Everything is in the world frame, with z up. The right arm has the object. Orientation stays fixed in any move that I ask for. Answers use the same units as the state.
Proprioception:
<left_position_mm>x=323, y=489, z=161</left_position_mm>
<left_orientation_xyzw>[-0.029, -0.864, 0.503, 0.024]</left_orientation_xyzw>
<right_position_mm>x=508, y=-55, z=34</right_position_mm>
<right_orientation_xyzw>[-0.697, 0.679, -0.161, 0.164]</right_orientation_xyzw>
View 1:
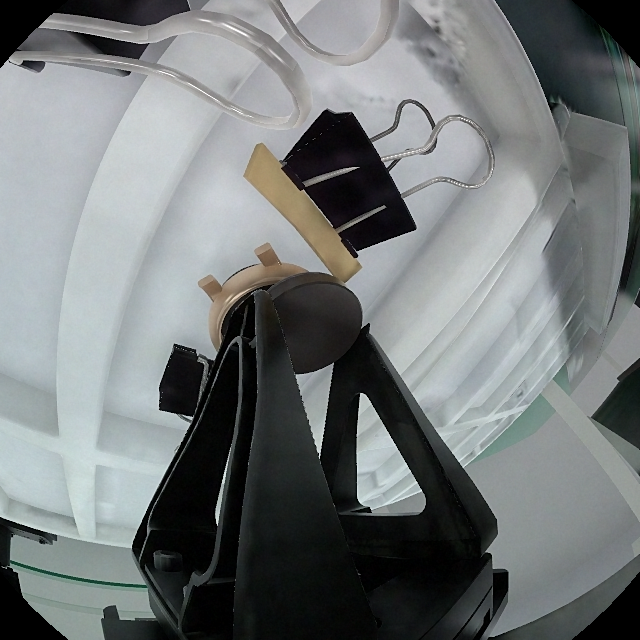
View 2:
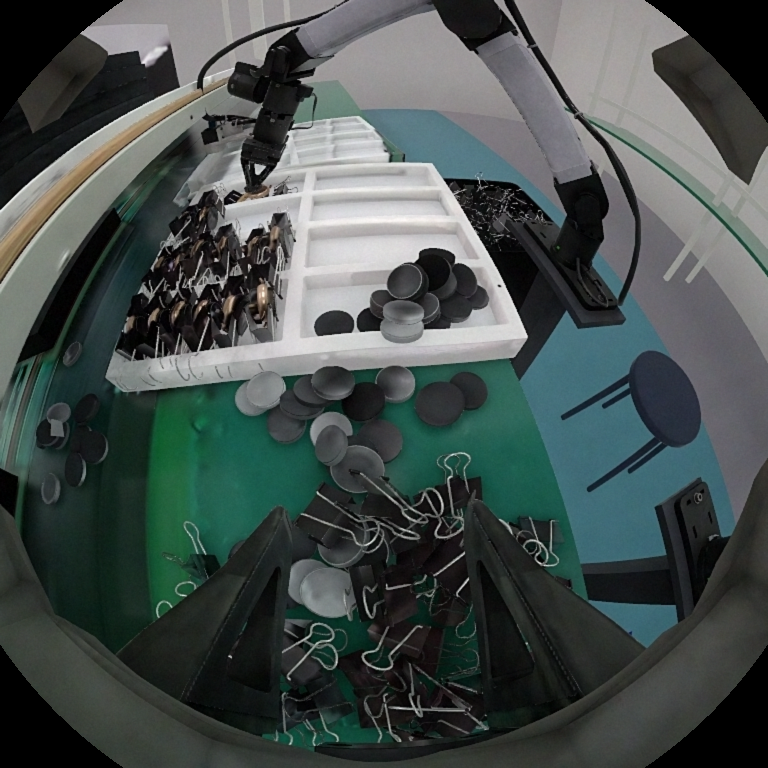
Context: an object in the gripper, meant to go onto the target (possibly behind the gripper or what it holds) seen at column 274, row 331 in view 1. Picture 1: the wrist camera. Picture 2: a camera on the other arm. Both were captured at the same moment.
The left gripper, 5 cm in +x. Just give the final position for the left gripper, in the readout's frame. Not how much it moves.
x=373, y=489, z=161

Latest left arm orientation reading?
[-0.029, -0.864, 0.503, 0.024]
